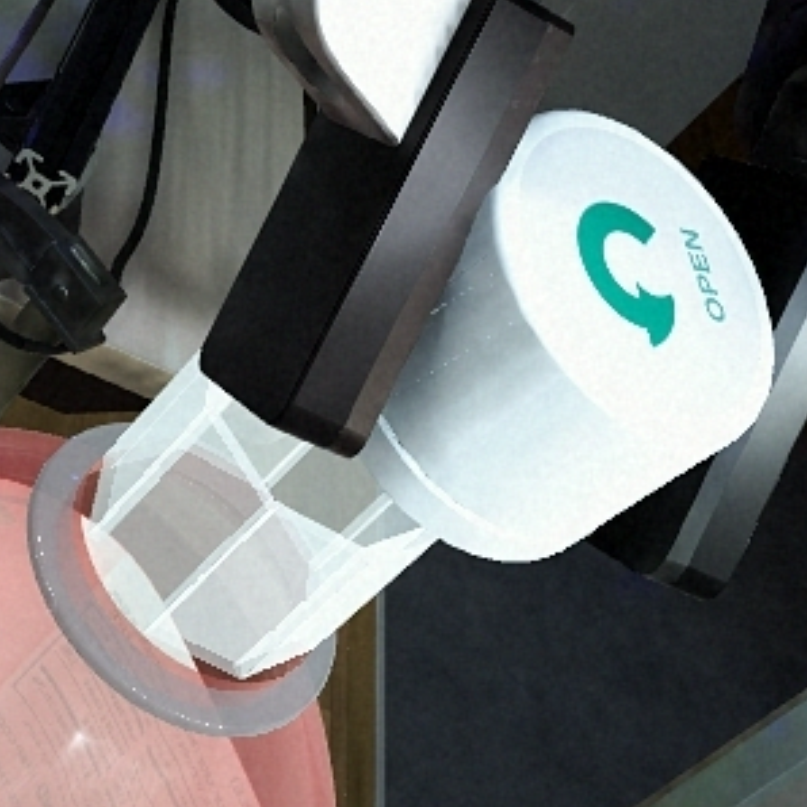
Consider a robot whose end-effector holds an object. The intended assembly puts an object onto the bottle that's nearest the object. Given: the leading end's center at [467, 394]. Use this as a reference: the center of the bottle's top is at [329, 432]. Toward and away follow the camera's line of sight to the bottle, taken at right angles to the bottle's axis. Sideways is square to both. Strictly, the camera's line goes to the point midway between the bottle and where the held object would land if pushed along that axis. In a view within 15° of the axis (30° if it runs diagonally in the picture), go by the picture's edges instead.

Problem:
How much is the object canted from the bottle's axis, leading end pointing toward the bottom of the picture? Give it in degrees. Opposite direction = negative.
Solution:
-5
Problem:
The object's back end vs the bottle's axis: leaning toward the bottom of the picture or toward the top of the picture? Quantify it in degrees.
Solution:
Down, 5°
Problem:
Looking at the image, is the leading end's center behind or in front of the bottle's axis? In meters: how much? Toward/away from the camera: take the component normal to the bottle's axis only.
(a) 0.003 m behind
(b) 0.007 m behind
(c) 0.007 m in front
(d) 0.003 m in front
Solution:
b
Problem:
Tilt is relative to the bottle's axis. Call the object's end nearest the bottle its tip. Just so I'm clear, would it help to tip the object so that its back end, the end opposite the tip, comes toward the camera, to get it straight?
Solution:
No
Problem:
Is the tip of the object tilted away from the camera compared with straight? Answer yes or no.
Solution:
yes
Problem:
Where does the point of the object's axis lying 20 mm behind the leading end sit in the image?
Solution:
[619, 286]
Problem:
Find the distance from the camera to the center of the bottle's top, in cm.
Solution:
16.6 cm
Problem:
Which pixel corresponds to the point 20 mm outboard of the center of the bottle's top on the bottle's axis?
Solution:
[472, 293]
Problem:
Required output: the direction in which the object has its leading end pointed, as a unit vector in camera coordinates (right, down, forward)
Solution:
[-0.59, 0.44, 0.68]
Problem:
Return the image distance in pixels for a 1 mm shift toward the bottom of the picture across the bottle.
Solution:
11.5
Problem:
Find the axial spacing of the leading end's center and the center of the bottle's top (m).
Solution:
0.008 m
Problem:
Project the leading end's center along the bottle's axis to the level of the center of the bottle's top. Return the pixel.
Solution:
[408, 448]
